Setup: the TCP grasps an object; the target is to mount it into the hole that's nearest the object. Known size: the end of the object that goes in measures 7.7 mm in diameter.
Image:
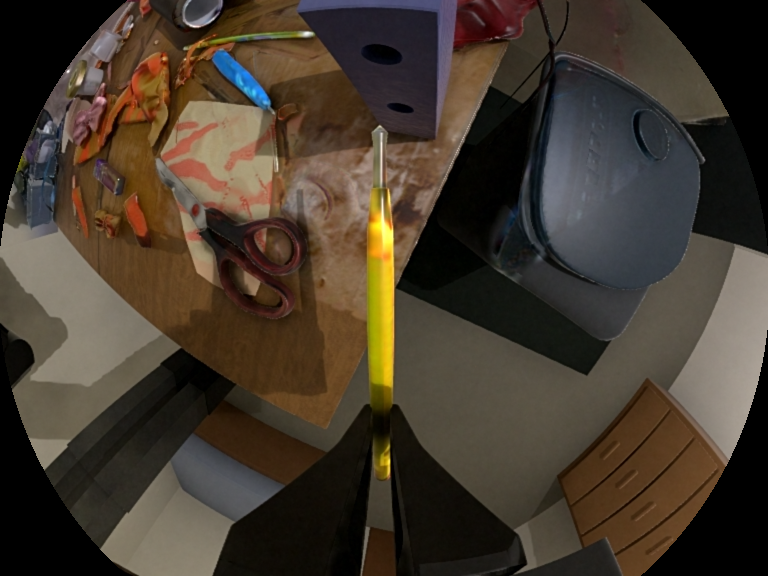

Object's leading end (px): (379, 125)
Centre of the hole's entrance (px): (381, 55)
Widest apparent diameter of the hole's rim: 43 px
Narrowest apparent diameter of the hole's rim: 19 px
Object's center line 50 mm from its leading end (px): (380, 294)
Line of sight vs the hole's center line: 60°
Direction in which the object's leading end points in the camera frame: [0.00, -0.94, -0.34]
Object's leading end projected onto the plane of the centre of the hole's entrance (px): (396, 58)
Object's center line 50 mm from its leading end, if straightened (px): (345, 291)
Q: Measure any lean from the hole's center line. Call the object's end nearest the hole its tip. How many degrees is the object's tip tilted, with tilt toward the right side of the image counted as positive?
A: -12°
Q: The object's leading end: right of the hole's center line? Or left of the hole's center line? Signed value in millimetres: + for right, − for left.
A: 4
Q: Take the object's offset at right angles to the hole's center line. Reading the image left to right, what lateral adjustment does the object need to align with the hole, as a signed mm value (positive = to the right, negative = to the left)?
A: -4 mm
